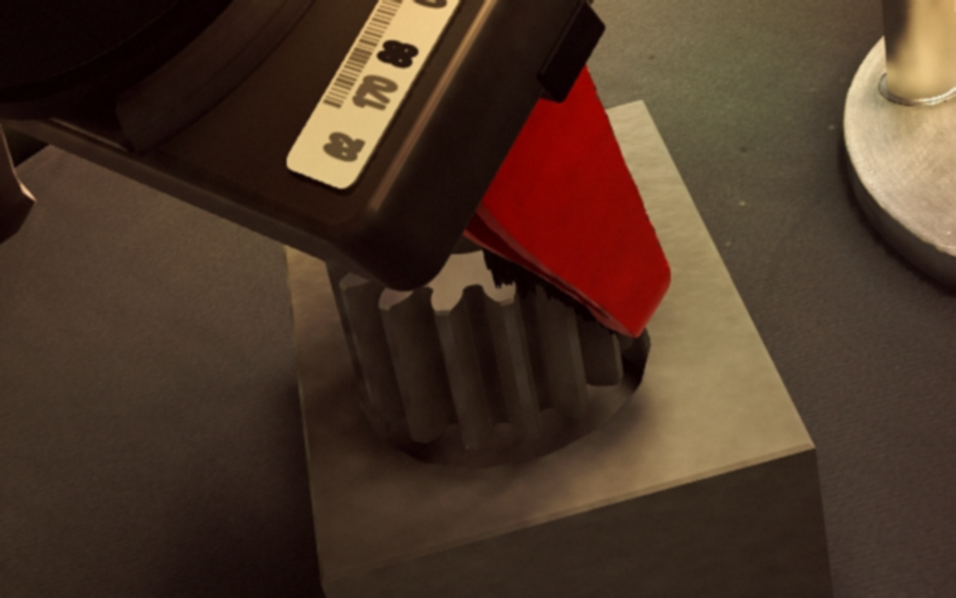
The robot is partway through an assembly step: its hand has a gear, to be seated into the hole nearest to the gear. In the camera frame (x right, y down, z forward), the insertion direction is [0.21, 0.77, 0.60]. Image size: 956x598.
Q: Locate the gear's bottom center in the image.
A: [494, 356]

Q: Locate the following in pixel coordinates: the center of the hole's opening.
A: [503, 362]

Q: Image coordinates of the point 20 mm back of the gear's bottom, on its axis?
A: [473, 251]

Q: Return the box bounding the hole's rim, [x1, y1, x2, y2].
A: [361, 269, 650, 466]

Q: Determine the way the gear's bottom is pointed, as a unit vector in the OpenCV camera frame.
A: [0.16, 0.79, 0.59]

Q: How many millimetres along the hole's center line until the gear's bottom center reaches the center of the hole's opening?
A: 3.8 mm

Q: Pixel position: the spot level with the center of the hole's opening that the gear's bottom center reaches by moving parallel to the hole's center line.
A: [499, 375]

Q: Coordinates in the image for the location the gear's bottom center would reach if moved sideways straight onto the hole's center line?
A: [498, 343]

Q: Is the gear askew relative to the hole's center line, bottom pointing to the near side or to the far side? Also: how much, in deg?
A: near side, 1°

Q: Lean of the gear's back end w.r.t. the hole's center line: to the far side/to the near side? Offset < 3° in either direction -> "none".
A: none

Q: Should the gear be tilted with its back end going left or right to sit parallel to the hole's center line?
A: left

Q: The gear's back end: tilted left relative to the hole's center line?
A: no

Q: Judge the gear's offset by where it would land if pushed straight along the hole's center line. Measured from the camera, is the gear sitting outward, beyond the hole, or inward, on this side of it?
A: Inward

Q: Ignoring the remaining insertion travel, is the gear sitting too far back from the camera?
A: No.

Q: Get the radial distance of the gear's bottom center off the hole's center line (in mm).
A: 3.0 mm
